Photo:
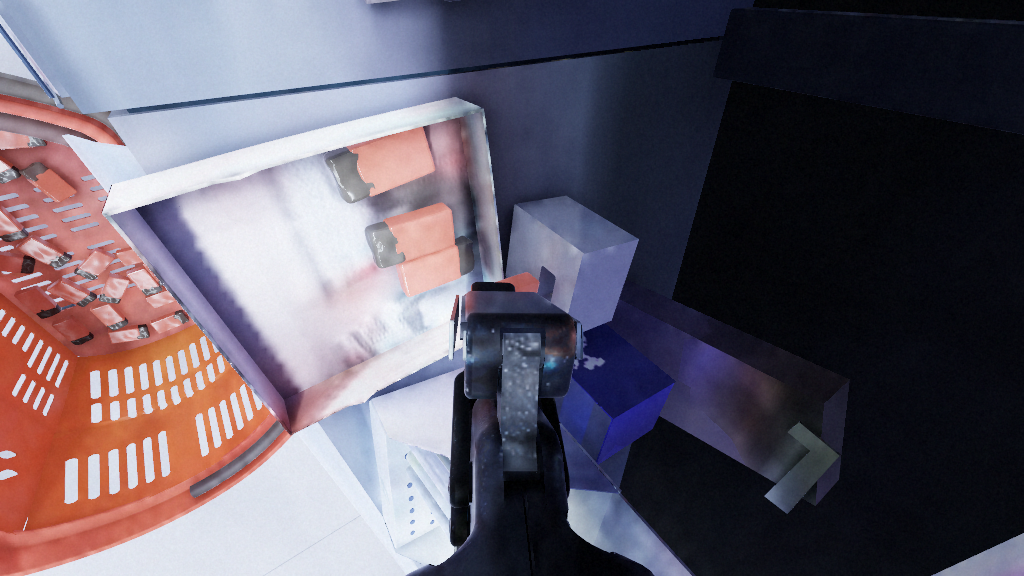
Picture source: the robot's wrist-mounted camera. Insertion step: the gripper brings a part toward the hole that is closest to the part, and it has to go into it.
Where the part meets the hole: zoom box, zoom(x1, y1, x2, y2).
zoom(480, 220, 580, 320)
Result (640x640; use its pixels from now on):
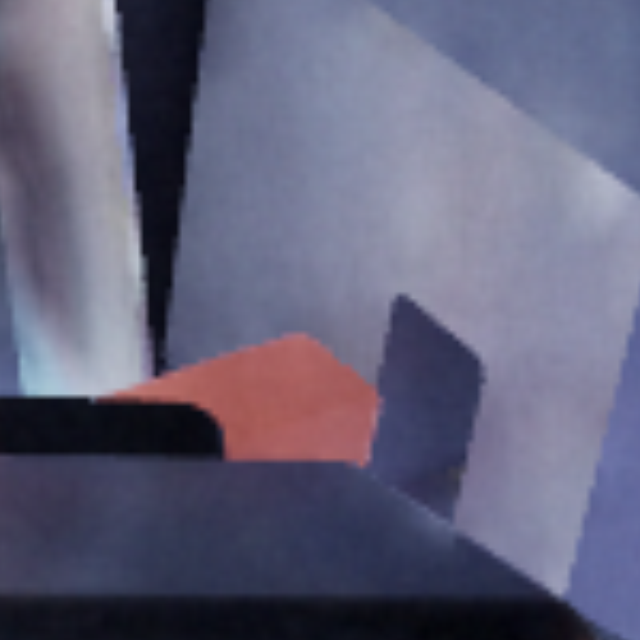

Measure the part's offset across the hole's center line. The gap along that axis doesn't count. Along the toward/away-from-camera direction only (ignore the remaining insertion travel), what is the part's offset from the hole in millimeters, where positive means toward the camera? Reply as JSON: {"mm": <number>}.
{"mm": 3.7}

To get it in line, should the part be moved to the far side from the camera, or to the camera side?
To the far side from the camera, 3.7 mm.

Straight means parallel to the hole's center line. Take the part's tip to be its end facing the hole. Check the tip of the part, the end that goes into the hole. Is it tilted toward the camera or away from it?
Away from it

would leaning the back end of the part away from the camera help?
yes

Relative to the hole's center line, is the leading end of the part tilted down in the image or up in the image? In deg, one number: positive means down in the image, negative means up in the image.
-3
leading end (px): [329, 459]
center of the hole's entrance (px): [417, 434]
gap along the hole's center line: 12.4 mm
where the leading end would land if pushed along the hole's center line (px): [439, 425]
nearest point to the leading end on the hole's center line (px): [308, 467]
